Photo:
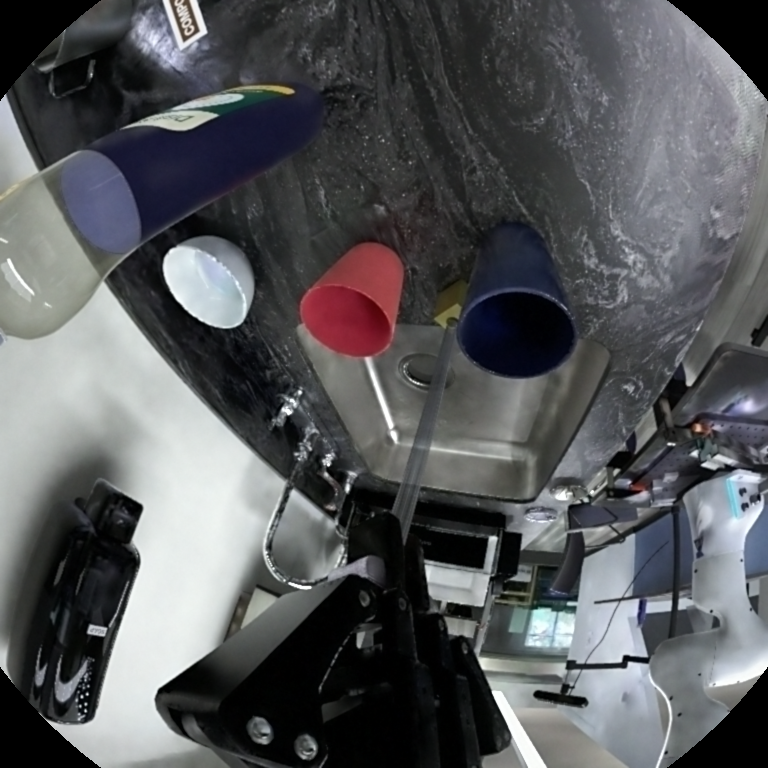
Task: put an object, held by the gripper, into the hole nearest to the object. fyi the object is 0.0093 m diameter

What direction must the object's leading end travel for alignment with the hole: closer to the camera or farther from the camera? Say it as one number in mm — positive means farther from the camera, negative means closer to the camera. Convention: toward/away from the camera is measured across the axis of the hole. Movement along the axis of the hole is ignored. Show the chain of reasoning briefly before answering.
Leading end at x=452, y=324, hole at x=452, y=322
Gap along the axis ≈ 1.5 mm
Pushed straight in, it lands at x=452, y=323
Its miss has a component of 1.2 px farther from the camera
Scale that way ≈ 0.83 px/mm
Offset = 1.2 / 0.83 = 1.4 mm
=> -1.4

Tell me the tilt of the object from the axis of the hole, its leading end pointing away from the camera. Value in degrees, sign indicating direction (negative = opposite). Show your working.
If it were straight, the object would be seen about 42° from end-on
It's seen about 26° from end-on
Its back end leans 42 - 26 = 16° closer to the camera, so its leading end points farther from the camera
=> 16
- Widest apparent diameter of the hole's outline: 14 px
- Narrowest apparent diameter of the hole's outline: 10 px
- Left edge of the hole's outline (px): x=445, y=320
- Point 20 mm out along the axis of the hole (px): x=449, y=337
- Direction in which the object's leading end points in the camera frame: [0.27, -0.58, 0.77]
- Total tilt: 17°
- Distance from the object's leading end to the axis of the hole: 1.5 mm
